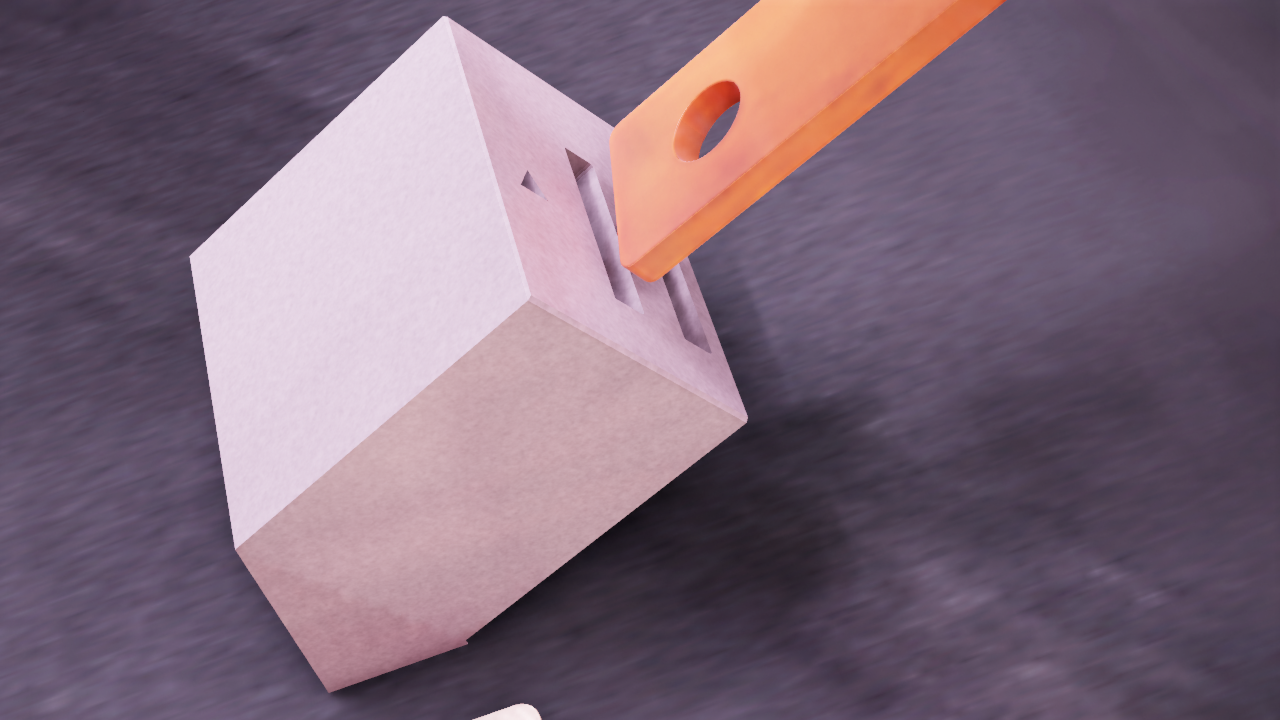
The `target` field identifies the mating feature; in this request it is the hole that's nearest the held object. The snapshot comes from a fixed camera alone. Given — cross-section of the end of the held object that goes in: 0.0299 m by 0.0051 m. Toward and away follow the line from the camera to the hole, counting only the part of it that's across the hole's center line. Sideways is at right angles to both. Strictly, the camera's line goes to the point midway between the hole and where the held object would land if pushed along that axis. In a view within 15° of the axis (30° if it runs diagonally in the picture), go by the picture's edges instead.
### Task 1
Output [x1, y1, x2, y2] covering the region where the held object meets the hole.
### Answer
[480, 0, 930, 450]
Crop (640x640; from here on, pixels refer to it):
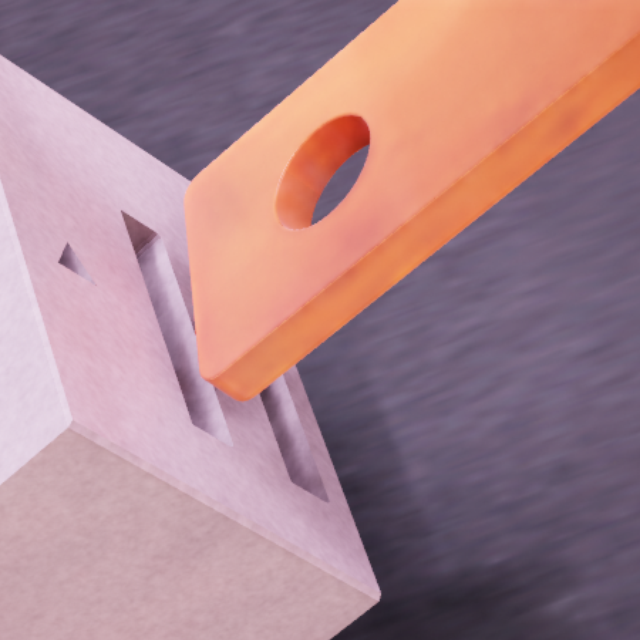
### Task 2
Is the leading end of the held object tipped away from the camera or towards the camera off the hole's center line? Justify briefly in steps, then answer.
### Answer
If it were straight, the held object would be seen about 70° from end-on
It's seen about 64° from end-on
Its rear end leans 70 - 64 = 6° towards the camera, so its leading end points away from the camera
Final answer: away
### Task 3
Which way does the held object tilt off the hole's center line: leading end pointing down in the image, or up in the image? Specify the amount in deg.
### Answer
up, 1 degree
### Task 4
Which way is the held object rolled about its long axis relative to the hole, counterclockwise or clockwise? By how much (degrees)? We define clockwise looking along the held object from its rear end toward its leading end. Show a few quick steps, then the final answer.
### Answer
Across its leading end, its midline runs from [189, 285] to [226, 310]
Matched to the hole, that would run from [190, 288] to [226, 307]
So it's rolled about 9° clockwise
Final answer: clockwise, 9 degrees
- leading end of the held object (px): [208, 298]
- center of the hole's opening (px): [176, 326]
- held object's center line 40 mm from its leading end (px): [507, 49]
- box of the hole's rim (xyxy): [120, 209, 235, 449]
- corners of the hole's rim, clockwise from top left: [120, 209], [160, 235], [235, 449], [192, 424]
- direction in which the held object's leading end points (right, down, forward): [-0.69, 0.54, 0.48]
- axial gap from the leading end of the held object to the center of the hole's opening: 4.4 mm
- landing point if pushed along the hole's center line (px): [176, 325]
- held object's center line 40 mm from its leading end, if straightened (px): [513, 37]
